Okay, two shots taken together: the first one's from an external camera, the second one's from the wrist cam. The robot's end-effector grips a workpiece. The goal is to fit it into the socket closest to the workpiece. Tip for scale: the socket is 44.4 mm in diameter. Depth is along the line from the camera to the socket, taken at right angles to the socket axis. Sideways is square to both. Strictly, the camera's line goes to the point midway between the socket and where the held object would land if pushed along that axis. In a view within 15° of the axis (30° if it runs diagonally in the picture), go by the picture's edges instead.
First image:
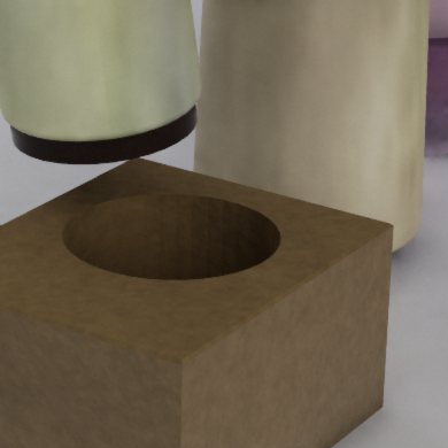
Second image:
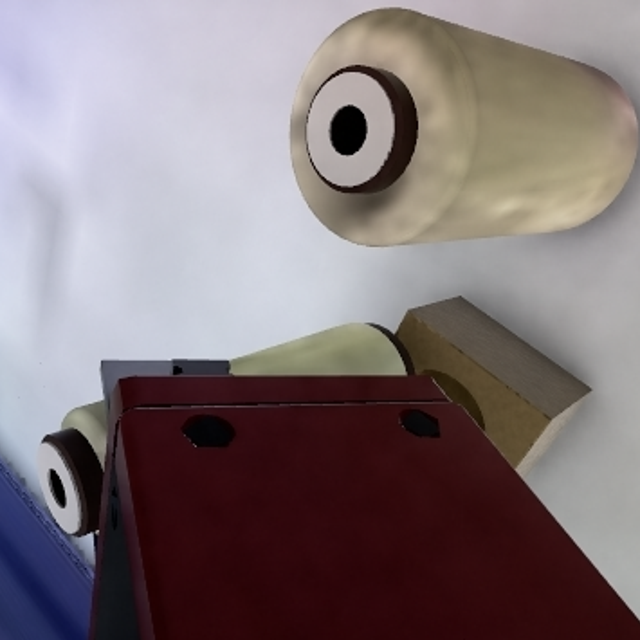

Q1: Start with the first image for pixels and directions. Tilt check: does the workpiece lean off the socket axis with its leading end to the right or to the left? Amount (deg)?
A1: 7° right

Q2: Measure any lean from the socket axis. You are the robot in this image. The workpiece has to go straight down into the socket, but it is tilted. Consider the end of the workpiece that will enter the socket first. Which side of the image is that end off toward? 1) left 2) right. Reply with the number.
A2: 2

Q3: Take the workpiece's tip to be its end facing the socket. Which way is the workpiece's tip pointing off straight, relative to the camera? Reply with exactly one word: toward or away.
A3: away

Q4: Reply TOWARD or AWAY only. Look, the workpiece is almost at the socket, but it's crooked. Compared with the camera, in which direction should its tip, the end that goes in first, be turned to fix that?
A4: TOWARD

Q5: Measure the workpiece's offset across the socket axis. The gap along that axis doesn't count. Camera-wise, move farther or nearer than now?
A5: Nearer

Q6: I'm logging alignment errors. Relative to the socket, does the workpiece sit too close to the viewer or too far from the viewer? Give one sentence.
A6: It sits too far from the viewer.

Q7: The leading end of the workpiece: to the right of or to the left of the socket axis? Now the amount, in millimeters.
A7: 14.0 mm left

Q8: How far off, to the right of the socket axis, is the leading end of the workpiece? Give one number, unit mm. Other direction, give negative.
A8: -14.0
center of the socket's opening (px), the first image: (172, 235)
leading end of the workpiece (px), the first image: (105, 127)
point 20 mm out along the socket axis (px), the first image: (173, 143)
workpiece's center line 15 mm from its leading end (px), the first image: (96, 60)
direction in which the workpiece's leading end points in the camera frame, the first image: [0.06, 0.90, 0.43]
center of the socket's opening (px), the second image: (431, 425)
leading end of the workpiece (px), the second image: (374, 374)
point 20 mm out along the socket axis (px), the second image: (403, 441)
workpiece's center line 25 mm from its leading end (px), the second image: (327, 391)
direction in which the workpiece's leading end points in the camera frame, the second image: [0.72, -0.22, 0.66]
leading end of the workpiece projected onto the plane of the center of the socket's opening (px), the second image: (396, 366)
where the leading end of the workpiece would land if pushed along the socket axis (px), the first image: (104, 192)

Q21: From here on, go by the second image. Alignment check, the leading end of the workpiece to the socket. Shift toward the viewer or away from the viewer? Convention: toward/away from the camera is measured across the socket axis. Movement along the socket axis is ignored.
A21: toward

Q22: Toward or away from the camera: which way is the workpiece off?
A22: Away from the camera
